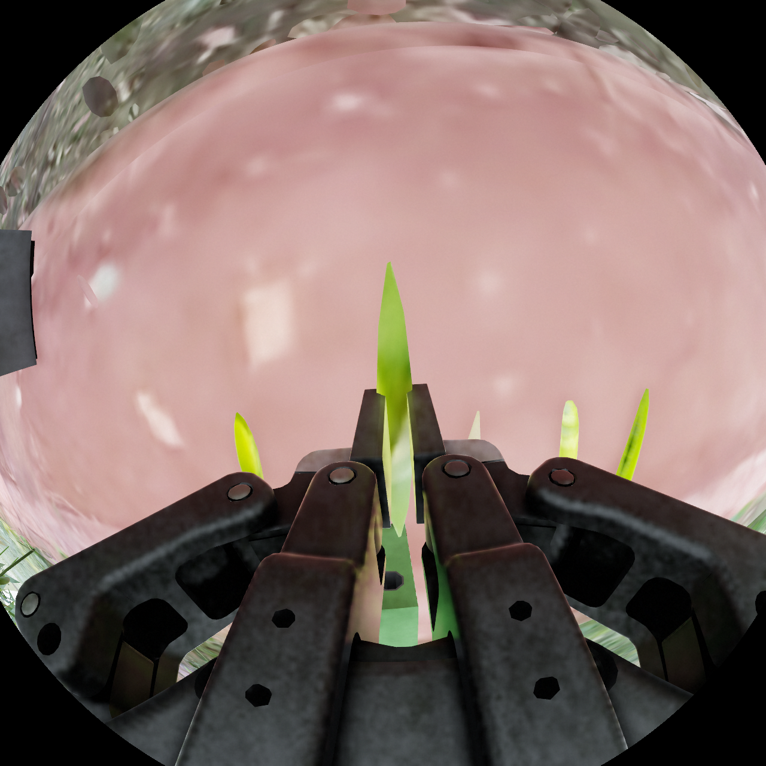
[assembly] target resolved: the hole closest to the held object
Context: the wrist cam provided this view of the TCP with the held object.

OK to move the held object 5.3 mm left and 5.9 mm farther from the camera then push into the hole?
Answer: Yes. It's already straight, so go ahead.
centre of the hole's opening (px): (390, 580)
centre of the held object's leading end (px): (399, 536)
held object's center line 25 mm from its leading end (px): (397, 486)
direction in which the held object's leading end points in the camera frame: [0.05, 0.96, 0.28]
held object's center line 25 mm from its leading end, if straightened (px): (396, 484)
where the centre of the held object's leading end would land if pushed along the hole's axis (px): (402, 589)
